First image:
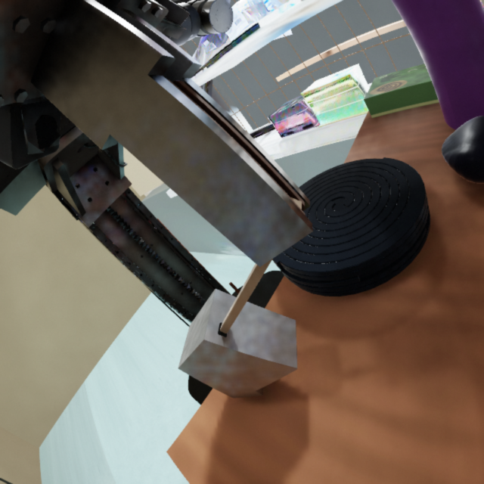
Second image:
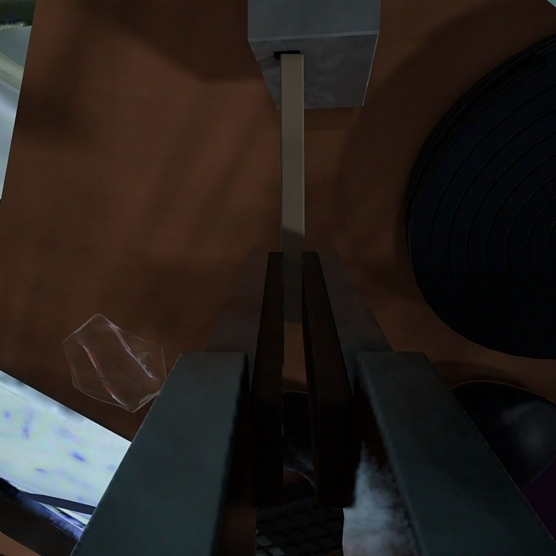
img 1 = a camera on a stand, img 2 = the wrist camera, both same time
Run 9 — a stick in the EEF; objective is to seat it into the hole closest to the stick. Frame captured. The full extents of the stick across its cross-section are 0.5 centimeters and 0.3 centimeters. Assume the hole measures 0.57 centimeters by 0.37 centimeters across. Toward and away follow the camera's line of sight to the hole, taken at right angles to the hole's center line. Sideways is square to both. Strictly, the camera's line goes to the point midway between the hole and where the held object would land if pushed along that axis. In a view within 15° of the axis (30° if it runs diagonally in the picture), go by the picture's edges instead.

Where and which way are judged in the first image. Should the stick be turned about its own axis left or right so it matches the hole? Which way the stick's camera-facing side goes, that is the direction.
right
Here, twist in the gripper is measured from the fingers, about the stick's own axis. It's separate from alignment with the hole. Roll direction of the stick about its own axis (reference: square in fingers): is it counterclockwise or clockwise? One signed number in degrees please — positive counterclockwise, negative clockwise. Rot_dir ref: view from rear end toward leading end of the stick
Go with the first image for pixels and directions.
-1
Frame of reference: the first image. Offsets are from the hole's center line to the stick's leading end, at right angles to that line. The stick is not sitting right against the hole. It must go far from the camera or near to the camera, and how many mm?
Near to the camera, by 1.0 mm.
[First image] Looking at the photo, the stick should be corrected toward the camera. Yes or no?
Yes
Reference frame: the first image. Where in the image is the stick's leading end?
(224, 327)
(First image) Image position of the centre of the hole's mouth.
(223, 329)
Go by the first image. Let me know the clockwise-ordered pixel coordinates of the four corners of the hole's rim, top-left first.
(219, 321), (228, 325), (226, 337), (217, 334)
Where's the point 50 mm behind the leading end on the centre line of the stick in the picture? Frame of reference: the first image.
(284, 223)
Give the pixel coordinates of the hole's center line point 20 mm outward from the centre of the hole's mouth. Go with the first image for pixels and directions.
(248, 302)
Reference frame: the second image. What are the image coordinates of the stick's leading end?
(291, 58)
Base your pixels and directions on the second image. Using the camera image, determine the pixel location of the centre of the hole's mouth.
(287, 55)
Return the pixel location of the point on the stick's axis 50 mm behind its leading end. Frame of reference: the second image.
(292, 291)
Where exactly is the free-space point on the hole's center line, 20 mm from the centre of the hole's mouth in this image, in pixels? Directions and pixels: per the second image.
(285, 151)
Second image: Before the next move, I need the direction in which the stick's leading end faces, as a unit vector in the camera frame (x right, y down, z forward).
[0.00, -1.00, 0.03]
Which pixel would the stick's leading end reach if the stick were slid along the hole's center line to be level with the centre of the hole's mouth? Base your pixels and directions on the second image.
(291, 55)
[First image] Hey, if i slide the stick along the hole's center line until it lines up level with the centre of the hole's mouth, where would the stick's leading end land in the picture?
(224, 328)
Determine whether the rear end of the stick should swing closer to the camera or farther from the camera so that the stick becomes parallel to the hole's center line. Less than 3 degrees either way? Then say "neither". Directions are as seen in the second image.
farther
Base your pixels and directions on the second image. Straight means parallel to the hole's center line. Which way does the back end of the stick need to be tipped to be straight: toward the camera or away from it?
The back end needs to be tipped away from the camera.
